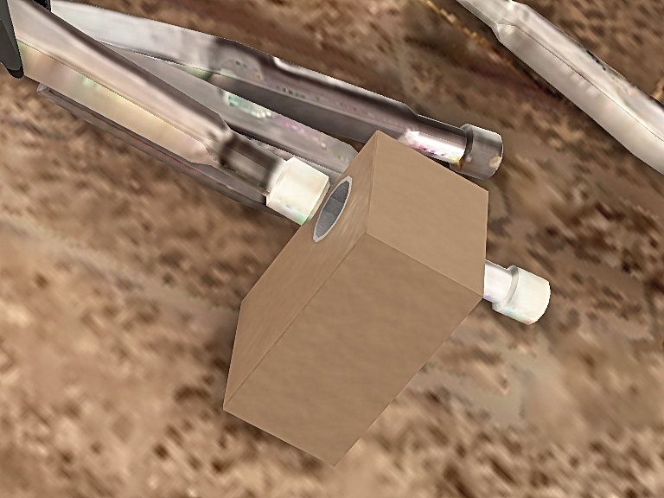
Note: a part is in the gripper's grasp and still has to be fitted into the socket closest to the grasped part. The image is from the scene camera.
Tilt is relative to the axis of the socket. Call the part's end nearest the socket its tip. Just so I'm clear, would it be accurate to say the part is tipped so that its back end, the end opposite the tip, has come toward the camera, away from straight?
No
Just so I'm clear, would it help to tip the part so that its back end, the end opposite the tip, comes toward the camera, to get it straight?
Yes
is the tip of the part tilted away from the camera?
no
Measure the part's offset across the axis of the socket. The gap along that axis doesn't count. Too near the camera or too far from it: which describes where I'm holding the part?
Too far from it.
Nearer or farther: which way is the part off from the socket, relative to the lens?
Farther
